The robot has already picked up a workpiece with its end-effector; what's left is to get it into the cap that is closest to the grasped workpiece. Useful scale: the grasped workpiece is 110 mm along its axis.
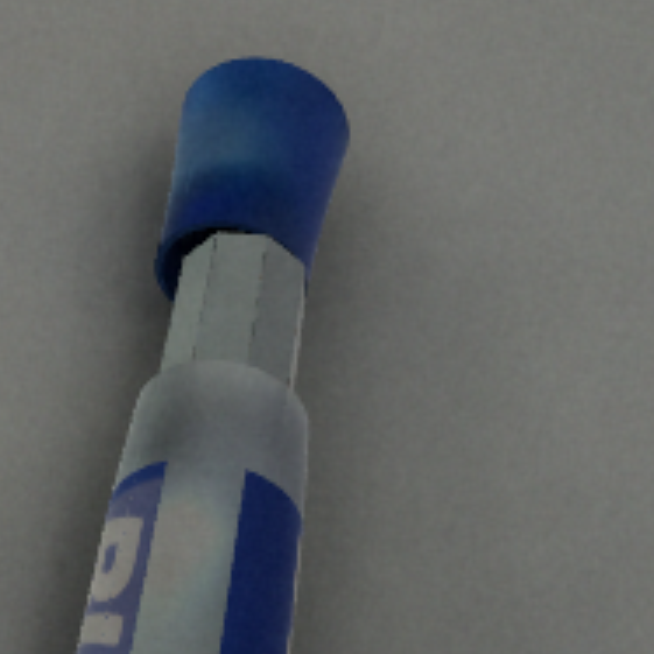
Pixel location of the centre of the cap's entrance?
[230, 278]

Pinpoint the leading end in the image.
[244, 280]

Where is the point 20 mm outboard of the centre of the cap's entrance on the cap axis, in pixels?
[195, 433]

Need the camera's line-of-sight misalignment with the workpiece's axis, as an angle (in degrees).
43

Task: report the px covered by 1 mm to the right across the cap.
9.9

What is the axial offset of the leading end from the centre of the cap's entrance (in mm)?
1

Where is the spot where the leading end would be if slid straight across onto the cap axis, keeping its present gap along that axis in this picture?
[228, 286]

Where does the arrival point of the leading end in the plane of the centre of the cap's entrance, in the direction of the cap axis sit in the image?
[246, 272]

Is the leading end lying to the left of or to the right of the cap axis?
right

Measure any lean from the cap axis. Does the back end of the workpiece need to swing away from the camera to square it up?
Yes
